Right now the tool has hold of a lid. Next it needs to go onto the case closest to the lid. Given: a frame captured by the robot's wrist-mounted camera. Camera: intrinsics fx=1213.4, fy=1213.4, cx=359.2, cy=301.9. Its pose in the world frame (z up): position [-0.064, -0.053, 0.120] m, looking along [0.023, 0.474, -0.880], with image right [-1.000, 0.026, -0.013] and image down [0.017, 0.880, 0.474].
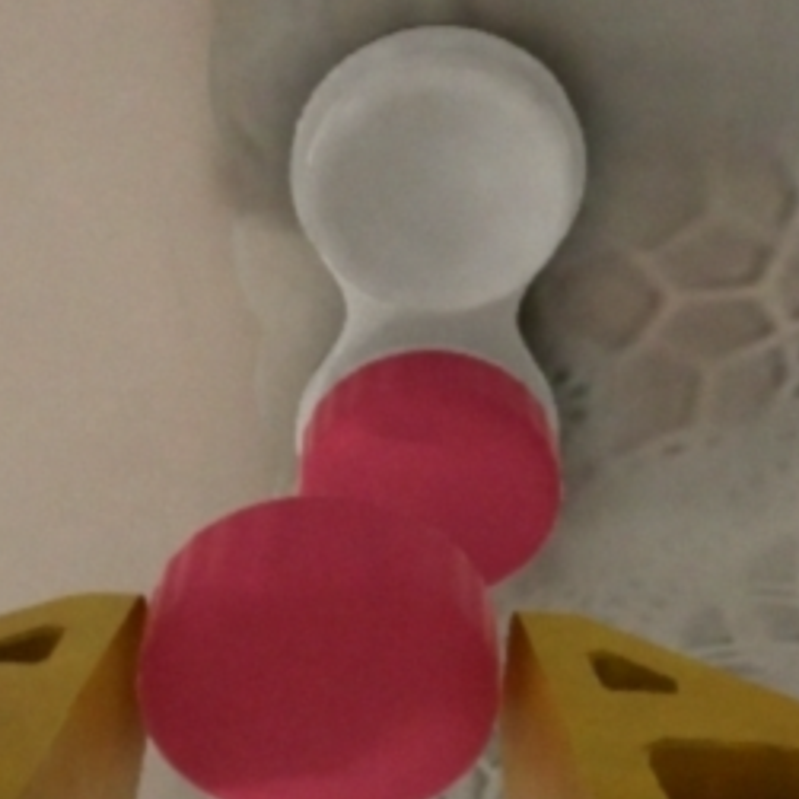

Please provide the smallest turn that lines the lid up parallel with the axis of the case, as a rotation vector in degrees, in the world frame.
[0, 0, 0]
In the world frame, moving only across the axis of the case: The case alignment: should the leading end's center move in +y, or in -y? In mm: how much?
-y, 23.5 mm
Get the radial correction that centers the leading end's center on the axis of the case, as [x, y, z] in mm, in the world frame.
[-11.0, -23.5, 0.0]
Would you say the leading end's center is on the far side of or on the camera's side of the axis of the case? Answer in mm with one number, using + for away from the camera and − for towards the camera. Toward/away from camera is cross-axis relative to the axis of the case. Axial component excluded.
23.5
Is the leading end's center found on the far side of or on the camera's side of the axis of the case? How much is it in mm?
far side, 23.5 mm
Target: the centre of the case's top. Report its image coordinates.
(439, 197)
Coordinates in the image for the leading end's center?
(322, 633)
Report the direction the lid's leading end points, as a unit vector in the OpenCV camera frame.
[0.02, -0.47, 0.88]
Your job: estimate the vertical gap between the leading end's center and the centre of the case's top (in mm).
34.7 mm
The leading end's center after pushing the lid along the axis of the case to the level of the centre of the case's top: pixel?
(335, 401)
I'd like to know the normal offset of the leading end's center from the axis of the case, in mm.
25.9 mm
